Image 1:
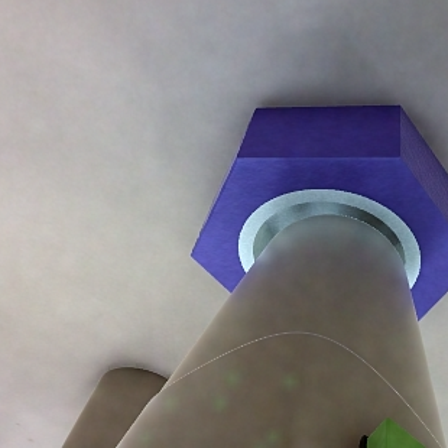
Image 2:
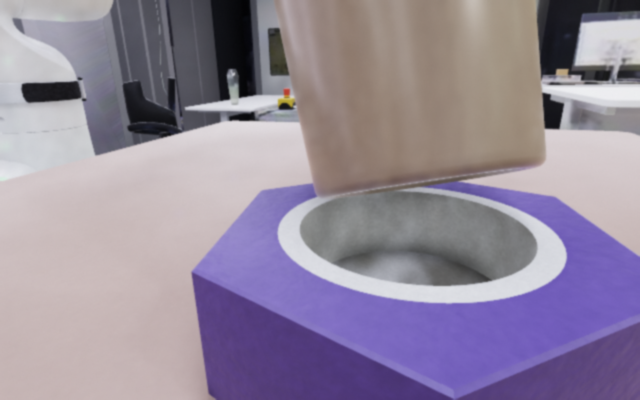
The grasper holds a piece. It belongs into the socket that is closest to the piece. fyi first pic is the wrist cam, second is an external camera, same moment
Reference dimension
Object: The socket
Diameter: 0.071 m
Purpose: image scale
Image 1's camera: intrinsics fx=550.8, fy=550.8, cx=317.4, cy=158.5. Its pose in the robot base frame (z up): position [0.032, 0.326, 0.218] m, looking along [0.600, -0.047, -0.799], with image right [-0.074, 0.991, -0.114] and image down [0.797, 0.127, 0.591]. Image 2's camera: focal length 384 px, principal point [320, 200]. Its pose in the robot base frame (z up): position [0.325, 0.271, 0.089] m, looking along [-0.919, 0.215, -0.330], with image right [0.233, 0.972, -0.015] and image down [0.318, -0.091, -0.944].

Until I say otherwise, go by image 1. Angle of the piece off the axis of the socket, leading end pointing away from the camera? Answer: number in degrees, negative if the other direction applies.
22

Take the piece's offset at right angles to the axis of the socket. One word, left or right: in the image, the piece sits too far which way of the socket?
right

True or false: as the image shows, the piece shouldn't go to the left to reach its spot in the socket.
False
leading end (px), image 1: [331, 282]
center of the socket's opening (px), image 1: [328, 259]
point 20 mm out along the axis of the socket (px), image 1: [323, 293]
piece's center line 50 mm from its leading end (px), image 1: [318, 348]
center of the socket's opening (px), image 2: [411, 225]
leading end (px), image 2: [423, 184]
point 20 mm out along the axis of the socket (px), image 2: [415, 164]
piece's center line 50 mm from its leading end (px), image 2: [399, 26]
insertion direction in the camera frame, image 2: [0.01, 0.94, 0.33]
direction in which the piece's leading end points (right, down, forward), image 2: [0.14, 0.99, -0.02]
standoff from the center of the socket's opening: 13 mm
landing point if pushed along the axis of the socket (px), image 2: [420, 224]
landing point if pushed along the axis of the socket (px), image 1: [334, 260]

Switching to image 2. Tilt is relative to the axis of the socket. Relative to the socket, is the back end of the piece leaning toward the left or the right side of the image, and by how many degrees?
Toward the left side, 12 degrees

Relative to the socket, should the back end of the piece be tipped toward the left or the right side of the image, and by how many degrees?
Toward the right side, 12 degrees
